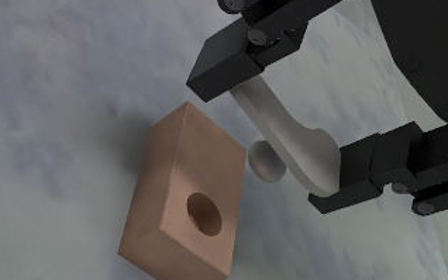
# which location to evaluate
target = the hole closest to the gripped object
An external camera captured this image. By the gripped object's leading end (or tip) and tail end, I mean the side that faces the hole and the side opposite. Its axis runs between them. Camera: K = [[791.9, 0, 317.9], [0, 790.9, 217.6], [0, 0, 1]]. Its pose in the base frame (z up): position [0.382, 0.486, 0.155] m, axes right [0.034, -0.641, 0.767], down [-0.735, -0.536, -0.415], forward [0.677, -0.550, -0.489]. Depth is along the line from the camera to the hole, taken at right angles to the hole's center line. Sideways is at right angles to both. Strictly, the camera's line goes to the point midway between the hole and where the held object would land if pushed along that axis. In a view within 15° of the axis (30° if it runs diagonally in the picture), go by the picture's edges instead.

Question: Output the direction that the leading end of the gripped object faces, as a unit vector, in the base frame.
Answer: [0.00, 0.01, -1.00]

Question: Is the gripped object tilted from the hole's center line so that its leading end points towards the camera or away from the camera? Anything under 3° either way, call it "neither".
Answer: neither

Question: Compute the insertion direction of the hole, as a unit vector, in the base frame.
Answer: [0.00, 0.00, -1.00]

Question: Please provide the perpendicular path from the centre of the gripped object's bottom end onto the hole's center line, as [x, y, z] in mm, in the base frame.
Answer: [-2.8, -2.5, 0.0]

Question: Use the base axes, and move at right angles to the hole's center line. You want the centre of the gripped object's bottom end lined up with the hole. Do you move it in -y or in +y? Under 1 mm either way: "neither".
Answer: -y
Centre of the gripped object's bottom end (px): (256, 167)
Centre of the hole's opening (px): (204, 214)
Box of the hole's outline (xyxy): [186, 192, 222, 236]
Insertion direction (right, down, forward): [-0.77, 0.42, 0.49]
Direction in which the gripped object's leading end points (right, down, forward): [-0.77, 0.41, 0.48]
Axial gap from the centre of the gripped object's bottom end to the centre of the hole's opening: 23 mm
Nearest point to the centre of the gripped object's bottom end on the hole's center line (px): (262, 179)
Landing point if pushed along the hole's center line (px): (199, 202)
